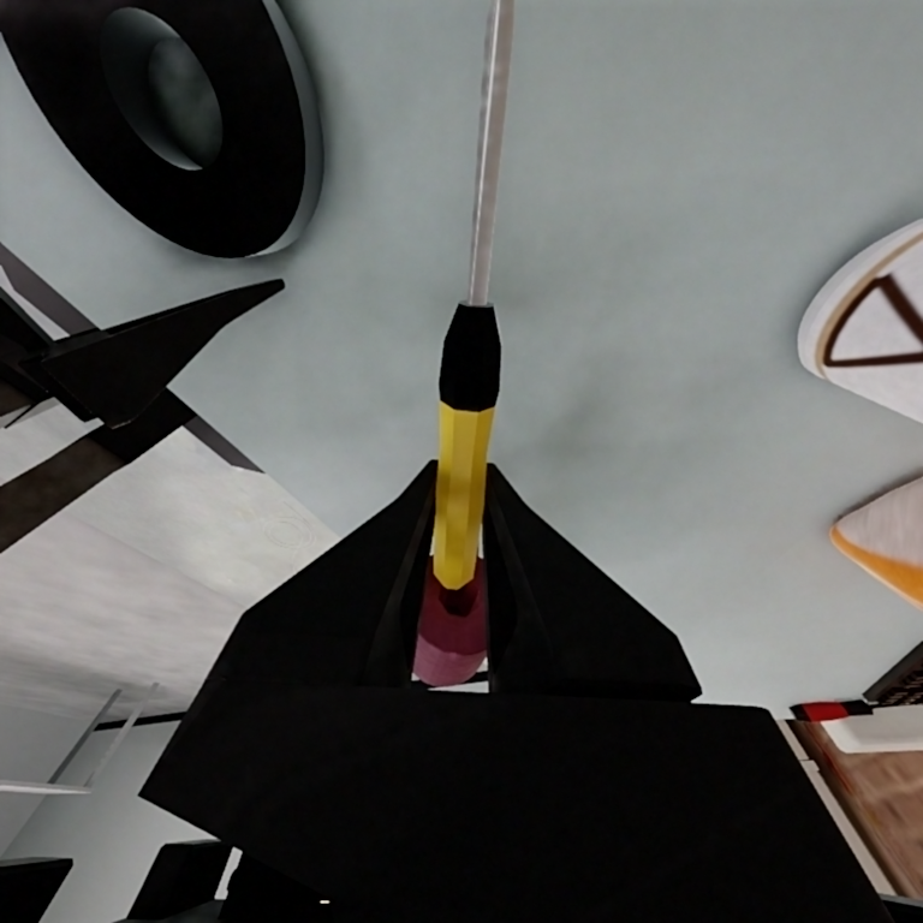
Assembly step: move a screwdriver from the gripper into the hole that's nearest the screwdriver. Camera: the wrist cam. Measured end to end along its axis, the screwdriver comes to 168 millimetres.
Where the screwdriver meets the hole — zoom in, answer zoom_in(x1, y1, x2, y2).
zoom_in(350, 460, 550, 660)
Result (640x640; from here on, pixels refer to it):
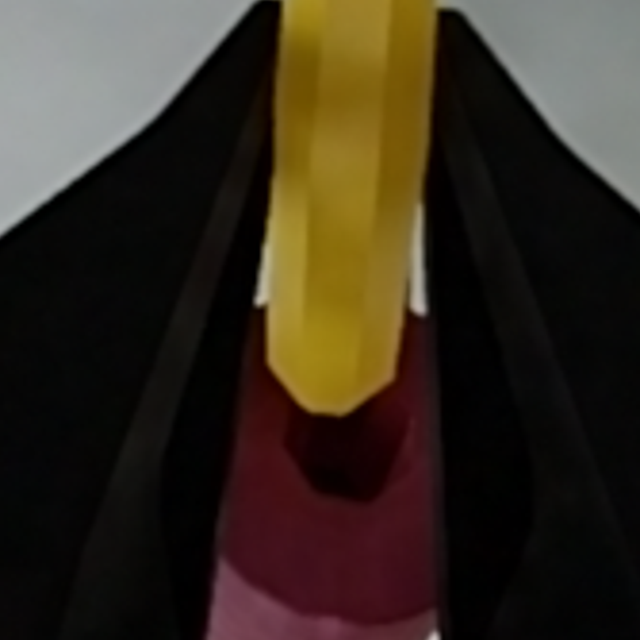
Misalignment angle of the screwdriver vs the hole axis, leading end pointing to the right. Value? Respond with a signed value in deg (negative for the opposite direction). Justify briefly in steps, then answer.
Leading end at (330, 378)
50 mm back along its center line: (349, 152)
If it were straight, that would be at (405, 161)
The difference has a component of 55.9 px to the left
At about 8.33 px/mm, that's 55.9 / 8.33 = 6.7 mm
Its tail end leans asin(6.7 / 50) = 8° that way, so its leading end points to the right
Final answer: 8
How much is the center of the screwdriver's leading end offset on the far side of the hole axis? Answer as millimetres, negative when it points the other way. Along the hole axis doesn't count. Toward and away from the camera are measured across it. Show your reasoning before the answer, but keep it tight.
Leading end at (330, 378), hole at (350, 432)
Gap along the axis ≈ 1.8 mm
Pushed straight in, it lands at (328, 384)
Its miss has a component of 35.3 px further from the camera
Scale that way ≈ 6.21 px/mm
Offset = 35.3 / 6.21 = 5.7 mm
Final answer: 5.7
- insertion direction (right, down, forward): [-0.20, 0.76, 0.62]
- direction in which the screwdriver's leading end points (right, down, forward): [-0.06, 0.78, 0.62]
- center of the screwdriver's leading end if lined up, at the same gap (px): (352, 426)
